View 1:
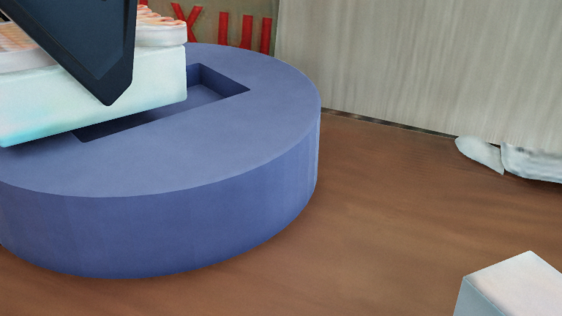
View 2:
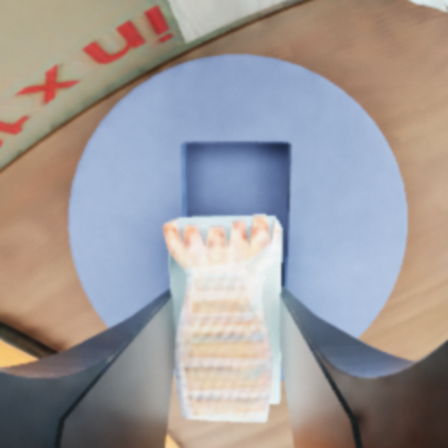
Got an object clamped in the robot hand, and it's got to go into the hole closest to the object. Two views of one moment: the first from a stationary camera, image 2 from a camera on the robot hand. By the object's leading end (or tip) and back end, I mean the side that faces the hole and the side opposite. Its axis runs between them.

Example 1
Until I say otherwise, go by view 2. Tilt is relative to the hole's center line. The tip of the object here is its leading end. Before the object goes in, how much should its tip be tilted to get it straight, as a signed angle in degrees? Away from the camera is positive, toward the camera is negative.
-3°
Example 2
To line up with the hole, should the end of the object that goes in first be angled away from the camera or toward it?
toward
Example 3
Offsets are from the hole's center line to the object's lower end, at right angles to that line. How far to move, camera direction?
25.5 mm toward the camera.
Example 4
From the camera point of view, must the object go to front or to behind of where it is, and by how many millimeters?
To front, 25.5 mm
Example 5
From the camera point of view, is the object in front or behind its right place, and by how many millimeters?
Behind, 25.5 mm
